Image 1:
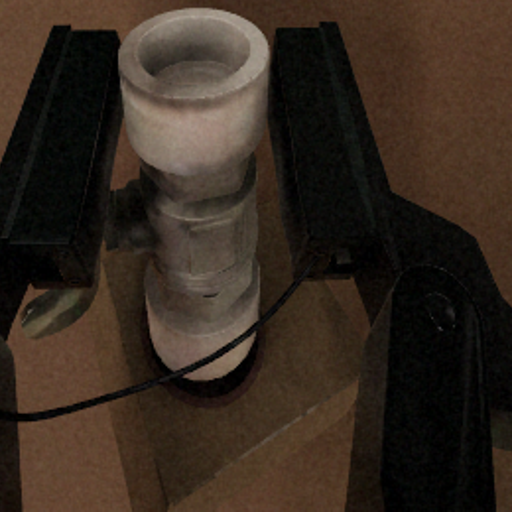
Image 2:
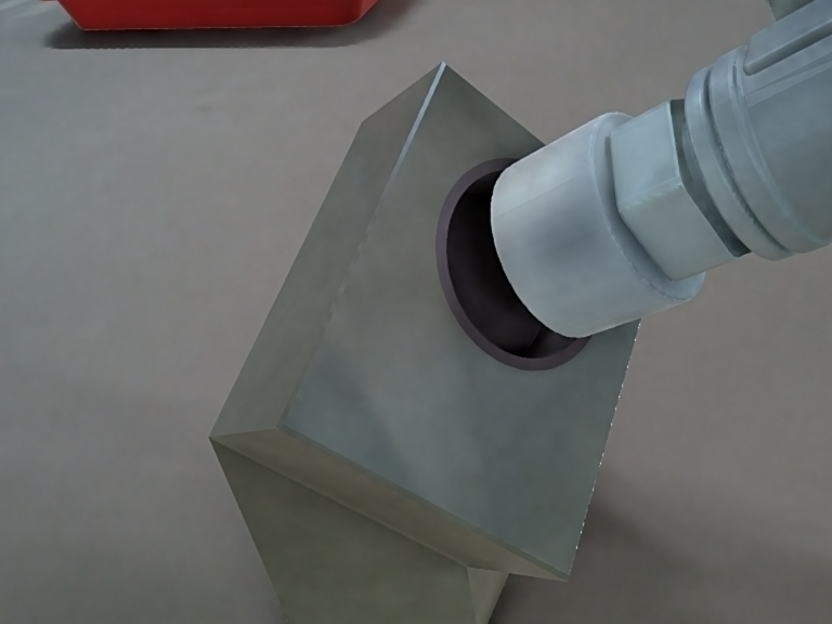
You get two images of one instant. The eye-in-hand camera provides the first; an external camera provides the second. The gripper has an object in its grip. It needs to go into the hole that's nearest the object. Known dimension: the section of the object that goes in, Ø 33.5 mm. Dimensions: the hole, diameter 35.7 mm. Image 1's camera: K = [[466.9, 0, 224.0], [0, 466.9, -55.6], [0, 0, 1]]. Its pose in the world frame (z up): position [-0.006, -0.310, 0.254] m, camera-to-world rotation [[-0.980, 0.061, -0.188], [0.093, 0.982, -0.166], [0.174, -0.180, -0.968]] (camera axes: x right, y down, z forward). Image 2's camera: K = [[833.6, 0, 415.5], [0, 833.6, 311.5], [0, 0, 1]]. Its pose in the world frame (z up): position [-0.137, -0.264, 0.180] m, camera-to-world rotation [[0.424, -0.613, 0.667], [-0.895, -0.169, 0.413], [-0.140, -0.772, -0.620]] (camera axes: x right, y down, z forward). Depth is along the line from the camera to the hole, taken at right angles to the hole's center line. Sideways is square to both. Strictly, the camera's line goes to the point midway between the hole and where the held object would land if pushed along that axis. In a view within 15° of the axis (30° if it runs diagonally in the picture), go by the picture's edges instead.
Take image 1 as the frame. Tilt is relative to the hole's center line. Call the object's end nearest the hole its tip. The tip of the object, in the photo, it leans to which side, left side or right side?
right
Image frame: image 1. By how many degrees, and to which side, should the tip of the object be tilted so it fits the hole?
13° to the left
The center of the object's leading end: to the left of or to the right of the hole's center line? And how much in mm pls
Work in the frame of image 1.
1 mm left
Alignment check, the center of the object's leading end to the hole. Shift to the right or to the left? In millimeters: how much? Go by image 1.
1 mm right
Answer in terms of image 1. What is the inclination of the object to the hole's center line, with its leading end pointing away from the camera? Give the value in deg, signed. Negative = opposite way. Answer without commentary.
6
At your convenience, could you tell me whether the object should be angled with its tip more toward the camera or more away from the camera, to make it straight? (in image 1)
Toward
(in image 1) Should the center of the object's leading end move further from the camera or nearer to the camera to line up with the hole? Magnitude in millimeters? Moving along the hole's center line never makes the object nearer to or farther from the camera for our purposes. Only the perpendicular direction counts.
1 mm further
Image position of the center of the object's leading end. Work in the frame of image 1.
(203, 313)
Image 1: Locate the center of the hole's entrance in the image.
(204, 324)
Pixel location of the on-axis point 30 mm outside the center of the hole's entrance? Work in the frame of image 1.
(227, 264)
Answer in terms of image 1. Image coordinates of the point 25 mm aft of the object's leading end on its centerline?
(202, 261)
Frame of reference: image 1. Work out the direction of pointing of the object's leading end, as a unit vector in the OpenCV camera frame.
[0.00, 0.92, 0.40]
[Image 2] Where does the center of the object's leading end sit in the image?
(552, 249)
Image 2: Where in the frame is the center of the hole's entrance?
(526, 262)
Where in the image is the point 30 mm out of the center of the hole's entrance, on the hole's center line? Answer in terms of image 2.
(649, 221)
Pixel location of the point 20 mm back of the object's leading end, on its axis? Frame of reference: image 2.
(648, 206)
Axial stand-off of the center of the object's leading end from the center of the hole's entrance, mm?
6 mm
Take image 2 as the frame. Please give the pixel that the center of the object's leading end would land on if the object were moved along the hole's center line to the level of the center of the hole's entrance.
(529, 256)
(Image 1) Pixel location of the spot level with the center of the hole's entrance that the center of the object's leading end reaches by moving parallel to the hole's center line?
(199, 325)
